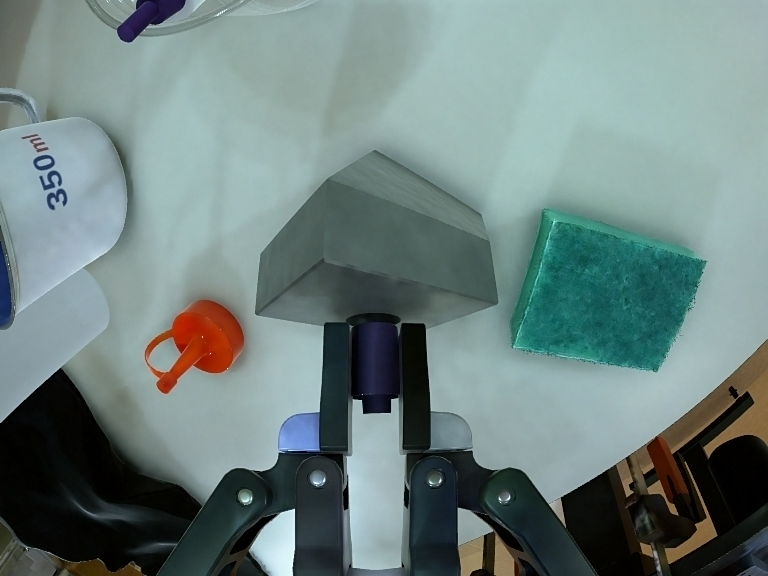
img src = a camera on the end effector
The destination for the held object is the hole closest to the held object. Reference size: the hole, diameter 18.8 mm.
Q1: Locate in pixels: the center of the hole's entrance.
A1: (373, 321)
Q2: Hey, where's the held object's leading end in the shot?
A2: (374, 328)
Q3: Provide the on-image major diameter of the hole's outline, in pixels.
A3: 55 px
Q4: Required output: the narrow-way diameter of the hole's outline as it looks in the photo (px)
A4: 15 px
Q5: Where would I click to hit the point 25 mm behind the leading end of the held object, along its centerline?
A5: (376, 403)
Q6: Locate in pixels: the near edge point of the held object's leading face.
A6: (374, 321)
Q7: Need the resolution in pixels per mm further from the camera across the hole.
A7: 0.8
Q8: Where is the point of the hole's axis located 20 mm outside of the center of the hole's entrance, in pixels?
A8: (374, 379)
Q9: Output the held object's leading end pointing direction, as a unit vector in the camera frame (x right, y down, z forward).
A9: [-0.04, -0.93, 0.37]
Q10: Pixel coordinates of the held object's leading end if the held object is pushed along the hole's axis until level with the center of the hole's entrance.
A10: (374, 319)
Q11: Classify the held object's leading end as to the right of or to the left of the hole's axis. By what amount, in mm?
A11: right, 0.3 mm
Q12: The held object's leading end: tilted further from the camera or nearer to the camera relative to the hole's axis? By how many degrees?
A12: further, 1 degree
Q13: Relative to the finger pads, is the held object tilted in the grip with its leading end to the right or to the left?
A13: left
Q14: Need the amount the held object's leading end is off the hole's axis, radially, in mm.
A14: 2.3 mm
